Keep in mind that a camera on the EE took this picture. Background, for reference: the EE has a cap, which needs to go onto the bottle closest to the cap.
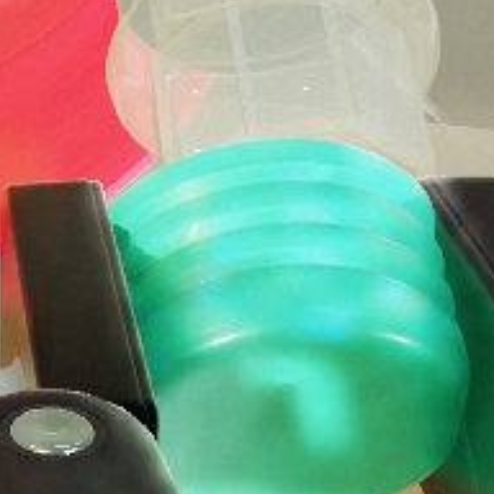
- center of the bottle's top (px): (299, 211)
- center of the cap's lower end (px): (257, 247)
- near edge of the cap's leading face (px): (236, 133)
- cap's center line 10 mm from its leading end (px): (276, 357)
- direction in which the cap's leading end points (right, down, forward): [-0.01, -0.78, 0.63]
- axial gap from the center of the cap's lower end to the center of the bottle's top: 2.3 mm
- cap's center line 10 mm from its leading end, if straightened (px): (275, 353)
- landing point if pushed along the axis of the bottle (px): (253, 223)
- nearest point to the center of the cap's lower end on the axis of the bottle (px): (303, 235)
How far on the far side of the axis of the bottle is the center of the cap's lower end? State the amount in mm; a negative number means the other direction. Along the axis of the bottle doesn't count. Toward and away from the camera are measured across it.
0.5
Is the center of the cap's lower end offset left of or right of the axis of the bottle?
left
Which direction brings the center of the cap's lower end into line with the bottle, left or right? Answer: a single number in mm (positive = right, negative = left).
3.4
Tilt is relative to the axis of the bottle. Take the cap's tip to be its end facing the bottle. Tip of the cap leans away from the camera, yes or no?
No
